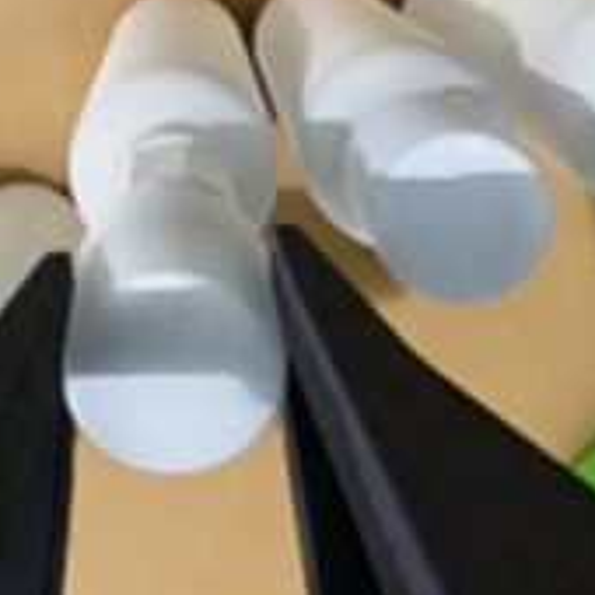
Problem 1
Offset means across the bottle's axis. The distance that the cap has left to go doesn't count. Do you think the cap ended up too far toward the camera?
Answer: No
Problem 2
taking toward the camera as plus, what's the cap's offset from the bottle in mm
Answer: -2 mm
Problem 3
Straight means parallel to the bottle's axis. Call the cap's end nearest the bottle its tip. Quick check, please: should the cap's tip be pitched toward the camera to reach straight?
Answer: No
